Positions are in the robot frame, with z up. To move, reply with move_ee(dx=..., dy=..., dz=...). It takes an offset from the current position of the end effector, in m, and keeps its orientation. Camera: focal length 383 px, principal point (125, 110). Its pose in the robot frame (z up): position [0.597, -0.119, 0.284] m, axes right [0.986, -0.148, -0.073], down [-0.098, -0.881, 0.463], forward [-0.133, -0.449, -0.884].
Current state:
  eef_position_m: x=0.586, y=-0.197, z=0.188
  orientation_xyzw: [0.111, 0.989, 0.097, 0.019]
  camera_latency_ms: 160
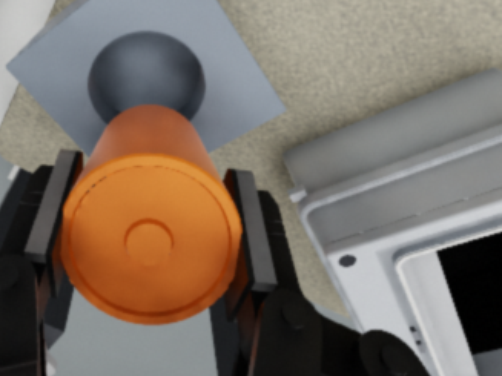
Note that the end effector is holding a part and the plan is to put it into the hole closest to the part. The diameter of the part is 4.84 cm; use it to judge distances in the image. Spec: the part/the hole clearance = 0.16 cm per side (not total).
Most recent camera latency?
160 ms
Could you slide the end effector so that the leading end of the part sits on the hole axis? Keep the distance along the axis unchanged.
move_ee(dx=0.002, dy=0.030, dz=0.000)
